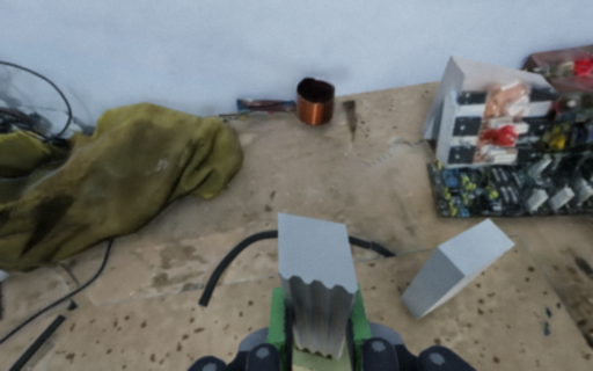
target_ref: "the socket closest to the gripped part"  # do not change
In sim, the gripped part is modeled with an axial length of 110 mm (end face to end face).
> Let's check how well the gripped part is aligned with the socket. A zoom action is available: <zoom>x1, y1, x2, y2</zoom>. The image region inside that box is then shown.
<zoom>250, 181, 440, 371</zoom>
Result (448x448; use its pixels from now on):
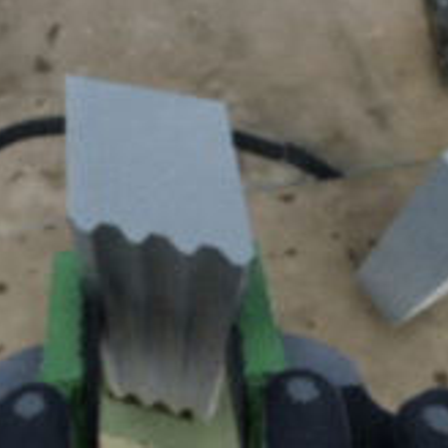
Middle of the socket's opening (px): [143, 353]
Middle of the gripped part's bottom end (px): [154, 352]
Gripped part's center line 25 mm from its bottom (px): [154, 324]
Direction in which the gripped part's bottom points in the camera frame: [0.06, 0.65, 0.76]
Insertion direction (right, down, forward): [0.07, 0.59, 0.80]
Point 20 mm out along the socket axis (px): [141, 339]
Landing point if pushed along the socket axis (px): [156, 365]

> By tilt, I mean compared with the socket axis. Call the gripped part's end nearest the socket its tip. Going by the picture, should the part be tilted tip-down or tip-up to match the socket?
tip-up

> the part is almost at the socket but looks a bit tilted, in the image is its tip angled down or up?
its tip is angled down.

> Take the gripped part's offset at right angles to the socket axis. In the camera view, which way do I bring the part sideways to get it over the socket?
To the left

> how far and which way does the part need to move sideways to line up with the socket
4 mm left

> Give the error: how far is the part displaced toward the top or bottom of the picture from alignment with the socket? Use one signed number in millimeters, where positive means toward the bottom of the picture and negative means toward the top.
+3 mm

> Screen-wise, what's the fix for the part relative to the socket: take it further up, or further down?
Take it further up on the screen.

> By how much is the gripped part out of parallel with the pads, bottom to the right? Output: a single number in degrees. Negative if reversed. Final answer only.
-1
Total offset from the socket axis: 5 mm
